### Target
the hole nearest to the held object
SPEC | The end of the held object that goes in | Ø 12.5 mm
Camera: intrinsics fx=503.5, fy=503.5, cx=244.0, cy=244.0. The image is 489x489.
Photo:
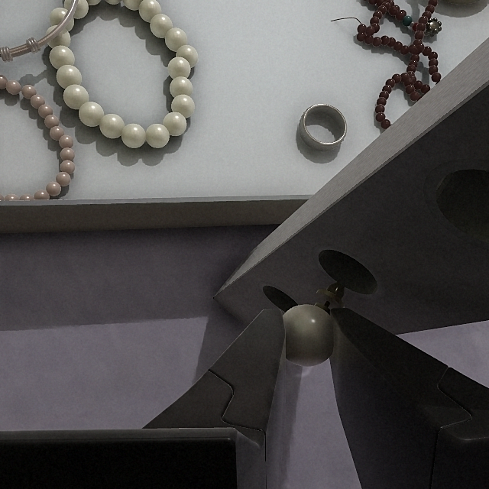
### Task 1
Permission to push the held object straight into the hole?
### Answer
Yes. It's lined up and straight, so guide it straight in.
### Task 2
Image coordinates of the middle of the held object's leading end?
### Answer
(340, 284)
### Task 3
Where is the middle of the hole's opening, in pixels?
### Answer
(347, 272)
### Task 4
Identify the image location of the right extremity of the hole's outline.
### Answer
(376, 291)
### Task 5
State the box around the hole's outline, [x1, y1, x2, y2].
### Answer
[318, 249, 377, 294]
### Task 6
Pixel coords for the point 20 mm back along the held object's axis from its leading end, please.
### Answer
(290, 358)
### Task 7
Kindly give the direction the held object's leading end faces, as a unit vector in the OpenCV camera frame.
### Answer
[0.58, -0.73, 0.35]
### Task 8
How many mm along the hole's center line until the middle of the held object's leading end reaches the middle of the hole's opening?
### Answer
3.5 mm
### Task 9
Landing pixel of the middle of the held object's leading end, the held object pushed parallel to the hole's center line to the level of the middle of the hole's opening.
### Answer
(348, 273)
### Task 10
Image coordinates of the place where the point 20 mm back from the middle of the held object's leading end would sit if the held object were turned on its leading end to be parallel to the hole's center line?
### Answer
(290, 357)
